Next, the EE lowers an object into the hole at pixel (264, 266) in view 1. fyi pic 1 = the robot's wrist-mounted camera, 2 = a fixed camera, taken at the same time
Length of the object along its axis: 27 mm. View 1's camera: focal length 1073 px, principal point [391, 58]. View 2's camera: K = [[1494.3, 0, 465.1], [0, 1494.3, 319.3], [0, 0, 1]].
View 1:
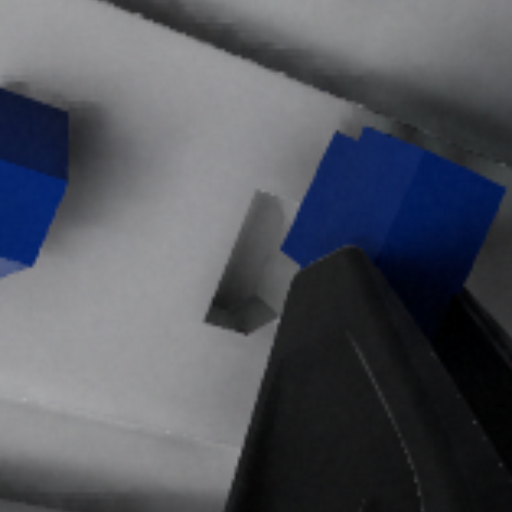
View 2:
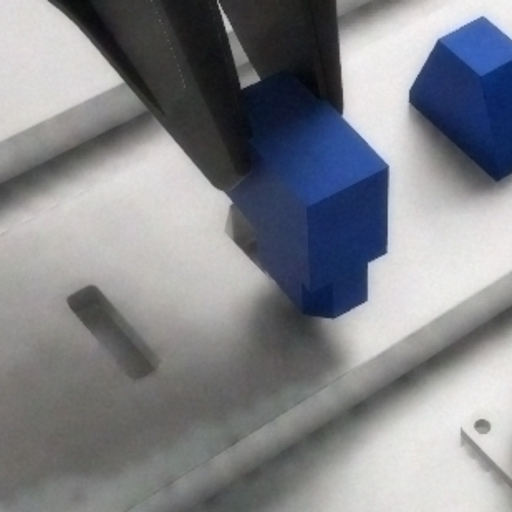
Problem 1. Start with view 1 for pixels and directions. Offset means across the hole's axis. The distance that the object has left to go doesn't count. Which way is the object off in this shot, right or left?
It's off to the right.
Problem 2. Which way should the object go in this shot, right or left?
It should go left.
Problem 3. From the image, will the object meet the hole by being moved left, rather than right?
Yes
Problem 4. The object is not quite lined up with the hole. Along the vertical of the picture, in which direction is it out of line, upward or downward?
Upward
